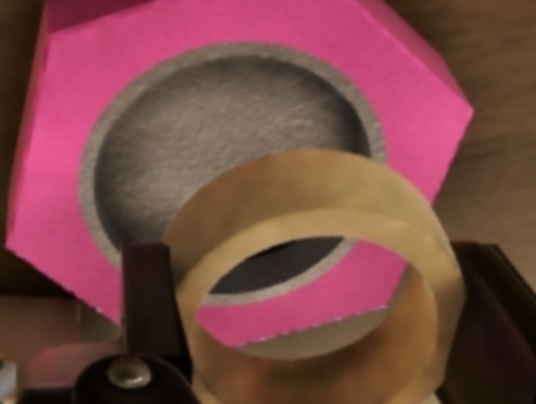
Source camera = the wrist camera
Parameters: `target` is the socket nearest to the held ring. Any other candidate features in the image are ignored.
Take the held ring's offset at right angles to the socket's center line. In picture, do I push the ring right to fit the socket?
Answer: No
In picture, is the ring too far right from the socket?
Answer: Yes
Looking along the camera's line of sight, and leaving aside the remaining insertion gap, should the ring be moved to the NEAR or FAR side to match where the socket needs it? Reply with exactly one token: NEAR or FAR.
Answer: NEAR
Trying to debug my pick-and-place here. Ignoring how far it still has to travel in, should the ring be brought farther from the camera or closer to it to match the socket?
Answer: Closer
